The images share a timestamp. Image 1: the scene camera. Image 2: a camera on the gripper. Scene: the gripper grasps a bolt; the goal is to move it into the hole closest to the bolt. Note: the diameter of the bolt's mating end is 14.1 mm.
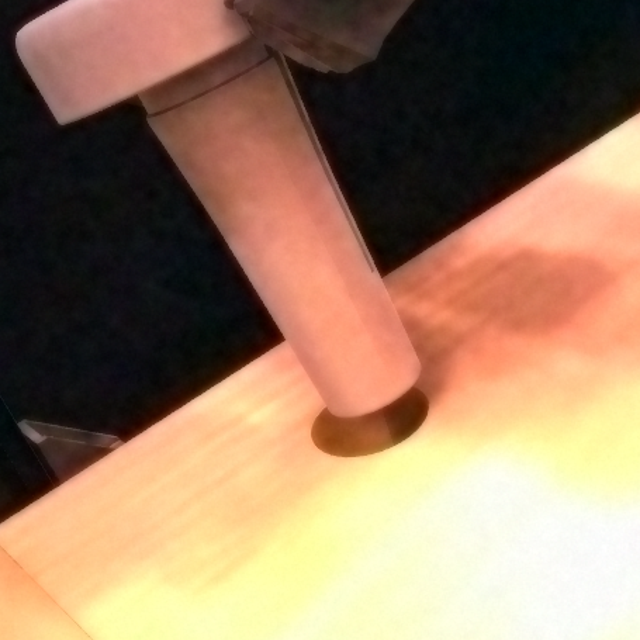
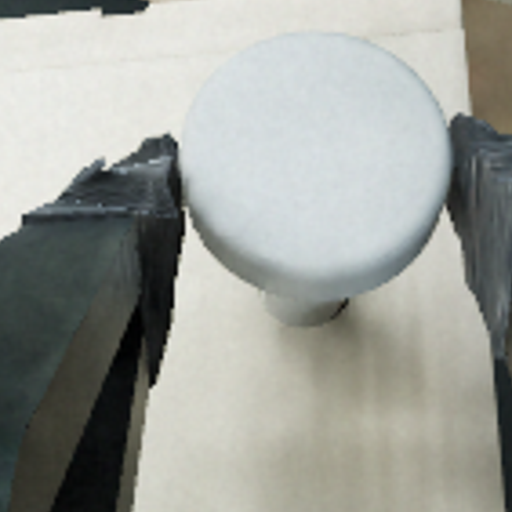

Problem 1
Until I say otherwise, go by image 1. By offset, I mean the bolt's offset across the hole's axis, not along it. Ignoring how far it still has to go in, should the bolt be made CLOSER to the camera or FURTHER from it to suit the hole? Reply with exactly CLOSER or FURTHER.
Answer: CLOSER

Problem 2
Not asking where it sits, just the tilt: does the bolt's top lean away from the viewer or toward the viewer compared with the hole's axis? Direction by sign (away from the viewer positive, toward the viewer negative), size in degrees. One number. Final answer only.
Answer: +8

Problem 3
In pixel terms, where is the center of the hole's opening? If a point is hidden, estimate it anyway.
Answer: x=369, y=418

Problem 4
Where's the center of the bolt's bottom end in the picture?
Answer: x=375, y=388

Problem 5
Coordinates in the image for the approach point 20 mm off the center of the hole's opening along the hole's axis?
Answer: x=325, y=289

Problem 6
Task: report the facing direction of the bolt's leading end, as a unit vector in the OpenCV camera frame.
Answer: [0.40, 0.79, 0.47]

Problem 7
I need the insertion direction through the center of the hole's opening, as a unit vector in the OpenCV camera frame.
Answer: [0.22, 0.78, 0.58]

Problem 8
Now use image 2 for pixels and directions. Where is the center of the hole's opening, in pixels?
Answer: x=305, y=279

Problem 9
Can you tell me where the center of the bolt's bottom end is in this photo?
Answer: x=302, y=288

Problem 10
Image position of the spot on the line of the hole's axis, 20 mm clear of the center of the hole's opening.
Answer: x=284, y=245

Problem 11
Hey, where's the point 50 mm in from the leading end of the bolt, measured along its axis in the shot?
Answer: x=314, y=162

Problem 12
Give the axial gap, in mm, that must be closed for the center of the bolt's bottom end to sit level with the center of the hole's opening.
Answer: 3 mm

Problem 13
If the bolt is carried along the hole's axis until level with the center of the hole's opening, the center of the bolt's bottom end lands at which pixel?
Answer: x=306, y=293

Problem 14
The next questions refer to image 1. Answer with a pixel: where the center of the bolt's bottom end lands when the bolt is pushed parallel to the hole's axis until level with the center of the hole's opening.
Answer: x=382, y=408
